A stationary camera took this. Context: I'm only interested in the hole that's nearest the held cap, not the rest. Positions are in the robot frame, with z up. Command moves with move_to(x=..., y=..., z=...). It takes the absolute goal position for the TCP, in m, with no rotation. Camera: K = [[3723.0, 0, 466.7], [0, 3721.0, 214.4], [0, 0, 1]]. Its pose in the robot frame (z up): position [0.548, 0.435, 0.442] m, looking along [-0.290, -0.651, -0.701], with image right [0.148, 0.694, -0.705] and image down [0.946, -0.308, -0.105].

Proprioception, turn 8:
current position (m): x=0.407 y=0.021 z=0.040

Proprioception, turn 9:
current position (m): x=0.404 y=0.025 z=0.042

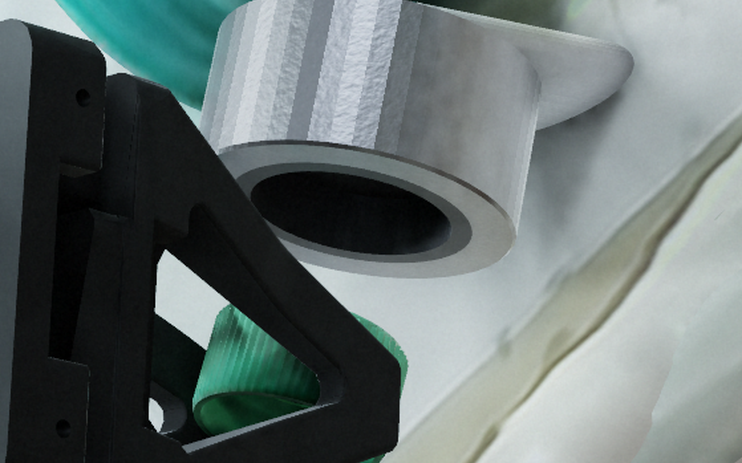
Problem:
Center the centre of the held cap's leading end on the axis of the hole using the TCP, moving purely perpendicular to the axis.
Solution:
move_to(x=0.405, y=0.025, z=0.039)
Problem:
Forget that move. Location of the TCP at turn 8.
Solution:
x=0.407 y=0.021 z=0.040
